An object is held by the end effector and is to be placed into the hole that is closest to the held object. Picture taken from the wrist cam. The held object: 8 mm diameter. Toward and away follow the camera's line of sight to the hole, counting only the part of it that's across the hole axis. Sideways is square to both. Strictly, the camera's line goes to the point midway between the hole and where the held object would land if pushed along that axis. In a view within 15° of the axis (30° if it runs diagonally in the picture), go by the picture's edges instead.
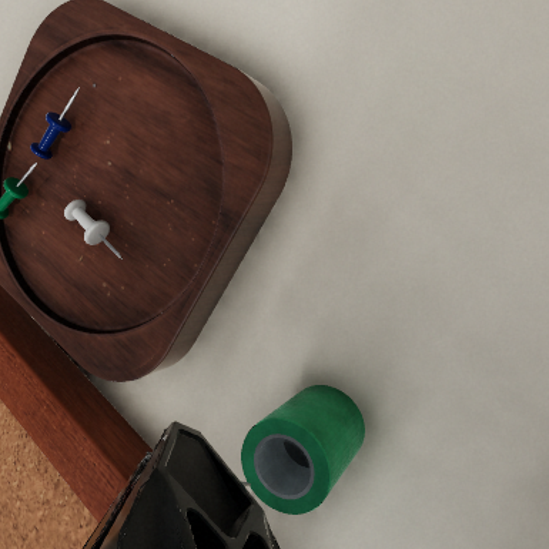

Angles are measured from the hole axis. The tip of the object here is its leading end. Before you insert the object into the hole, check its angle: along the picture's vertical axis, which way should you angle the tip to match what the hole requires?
Up

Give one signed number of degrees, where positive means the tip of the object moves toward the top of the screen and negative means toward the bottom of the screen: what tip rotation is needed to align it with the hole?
28

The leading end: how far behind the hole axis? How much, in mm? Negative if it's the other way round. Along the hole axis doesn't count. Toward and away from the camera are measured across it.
+5.7

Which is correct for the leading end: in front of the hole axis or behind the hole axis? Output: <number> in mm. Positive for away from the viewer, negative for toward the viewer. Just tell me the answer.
+5.7

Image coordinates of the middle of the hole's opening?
(283,466)

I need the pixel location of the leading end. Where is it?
(251,484)

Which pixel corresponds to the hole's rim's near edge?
(301,449)

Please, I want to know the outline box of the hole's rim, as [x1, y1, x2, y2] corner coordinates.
[257, 437, 310, 495]

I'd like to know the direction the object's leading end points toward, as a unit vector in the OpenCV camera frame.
[0.76, 0.30, 0.58]

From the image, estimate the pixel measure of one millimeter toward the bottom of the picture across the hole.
5.5

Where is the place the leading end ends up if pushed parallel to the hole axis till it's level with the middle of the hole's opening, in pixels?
(259,476)
